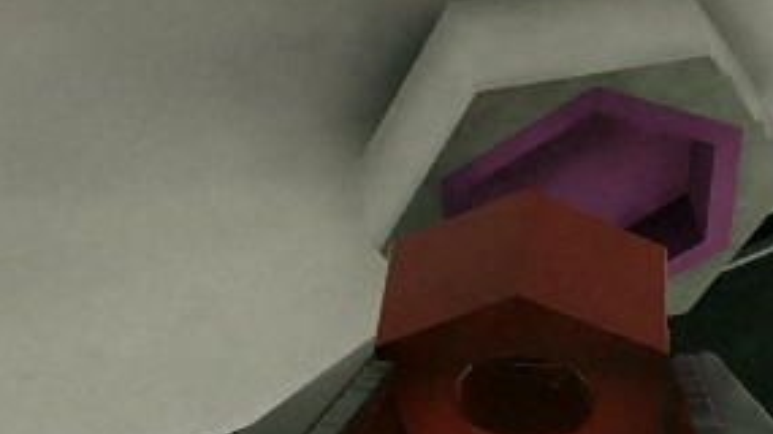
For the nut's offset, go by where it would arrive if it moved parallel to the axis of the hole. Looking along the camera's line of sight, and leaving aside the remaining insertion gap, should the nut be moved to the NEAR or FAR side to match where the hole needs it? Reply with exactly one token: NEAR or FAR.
FAR

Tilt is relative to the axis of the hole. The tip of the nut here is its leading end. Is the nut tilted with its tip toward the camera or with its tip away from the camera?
It's tilted 4° with its tip away from the camera.

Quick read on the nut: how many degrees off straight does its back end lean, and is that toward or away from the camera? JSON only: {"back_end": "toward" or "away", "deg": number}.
{"back_end": "toward", "deg": 4}

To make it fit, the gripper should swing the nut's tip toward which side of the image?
Left

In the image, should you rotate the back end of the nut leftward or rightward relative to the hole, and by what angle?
Rightward, 15°

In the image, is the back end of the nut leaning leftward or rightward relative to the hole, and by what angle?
Leftward, 15°

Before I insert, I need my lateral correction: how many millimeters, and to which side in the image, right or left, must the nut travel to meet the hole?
9.3 mm, right

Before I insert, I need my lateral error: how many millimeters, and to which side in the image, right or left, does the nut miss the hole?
9.3 mm, left

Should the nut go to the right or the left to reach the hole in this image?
The right
